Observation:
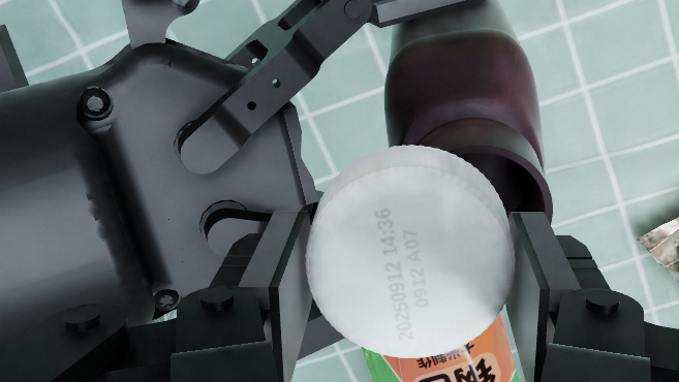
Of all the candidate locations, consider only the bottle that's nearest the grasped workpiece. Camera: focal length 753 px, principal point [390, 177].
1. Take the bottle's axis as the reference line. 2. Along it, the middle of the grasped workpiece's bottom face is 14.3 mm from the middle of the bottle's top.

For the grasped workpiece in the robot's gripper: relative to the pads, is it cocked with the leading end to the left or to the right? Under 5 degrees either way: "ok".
ok
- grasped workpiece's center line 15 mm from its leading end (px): [409, 269]
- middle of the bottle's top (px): [476, 214]
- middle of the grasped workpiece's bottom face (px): [410, 237]
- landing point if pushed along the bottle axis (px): [410, 206]
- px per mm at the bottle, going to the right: 4.4
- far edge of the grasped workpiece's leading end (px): [420, 323]
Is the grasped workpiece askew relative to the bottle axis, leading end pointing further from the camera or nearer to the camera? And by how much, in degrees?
further, 6 degrees
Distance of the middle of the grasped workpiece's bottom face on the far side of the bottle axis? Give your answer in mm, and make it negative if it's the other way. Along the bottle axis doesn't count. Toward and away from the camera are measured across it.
-3.7
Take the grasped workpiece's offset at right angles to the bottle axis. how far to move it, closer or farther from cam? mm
farther, 3.7 mm
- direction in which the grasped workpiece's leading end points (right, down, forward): [0.03, -0.33, 0.94]
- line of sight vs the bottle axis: 28 degrees
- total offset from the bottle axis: 15.5 mm
